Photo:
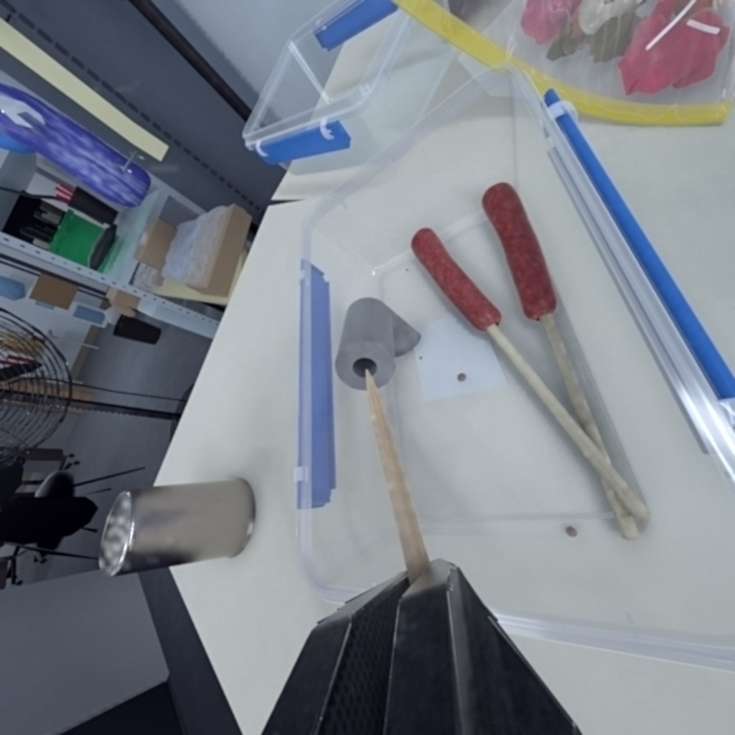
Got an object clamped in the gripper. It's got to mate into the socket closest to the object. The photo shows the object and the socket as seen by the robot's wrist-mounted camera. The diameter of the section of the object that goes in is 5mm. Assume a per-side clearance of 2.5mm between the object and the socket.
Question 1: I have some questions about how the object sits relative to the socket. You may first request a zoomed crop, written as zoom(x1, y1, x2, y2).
zoom(310, 320, 420, 430)
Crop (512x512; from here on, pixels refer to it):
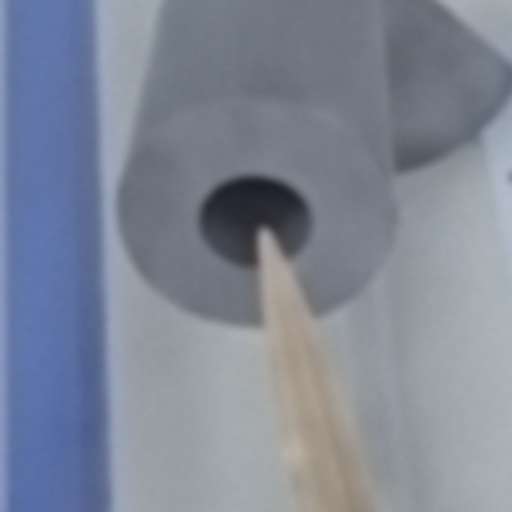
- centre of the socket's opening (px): [255, 222]
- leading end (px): [263, 227]
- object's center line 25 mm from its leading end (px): [326, 467]
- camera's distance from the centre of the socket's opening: 11.6 cm
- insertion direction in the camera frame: [0.03, -0.58, 0.81]
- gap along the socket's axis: 7.1 mm
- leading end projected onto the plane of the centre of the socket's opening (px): [266, 178]
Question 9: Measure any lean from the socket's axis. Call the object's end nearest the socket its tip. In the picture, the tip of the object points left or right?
left
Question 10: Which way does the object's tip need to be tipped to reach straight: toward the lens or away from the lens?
Away from the lens, by 3°.
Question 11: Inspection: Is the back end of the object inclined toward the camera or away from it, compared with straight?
The back end is inclined 3° away from the camera.
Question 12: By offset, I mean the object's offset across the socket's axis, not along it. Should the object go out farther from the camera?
Yes
